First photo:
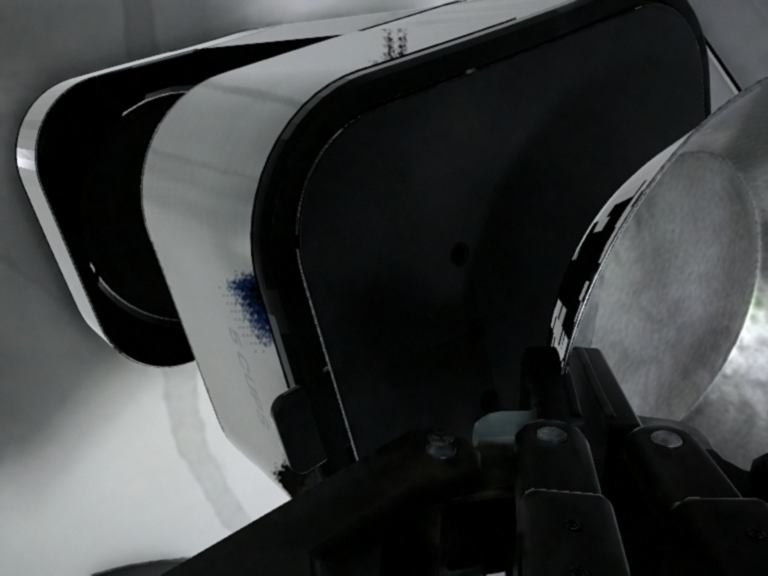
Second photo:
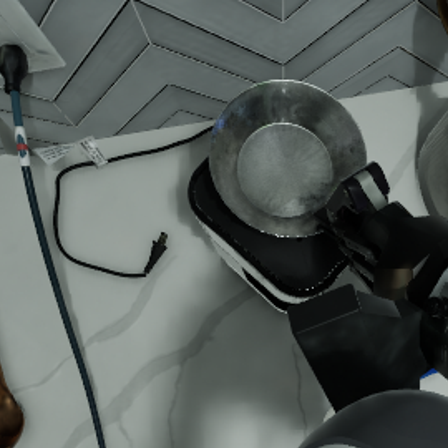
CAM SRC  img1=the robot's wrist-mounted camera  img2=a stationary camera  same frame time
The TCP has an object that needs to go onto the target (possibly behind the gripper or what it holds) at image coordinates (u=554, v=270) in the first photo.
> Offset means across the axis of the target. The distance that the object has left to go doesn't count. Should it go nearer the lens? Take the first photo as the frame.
Yes

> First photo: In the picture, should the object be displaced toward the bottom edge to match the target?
No

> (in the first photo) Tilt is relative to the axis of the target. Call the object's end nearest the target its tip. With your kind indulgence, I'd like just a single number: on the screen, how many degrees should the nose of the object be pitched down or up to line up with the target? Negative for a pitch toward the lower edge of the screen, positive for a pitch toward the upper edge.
-6°
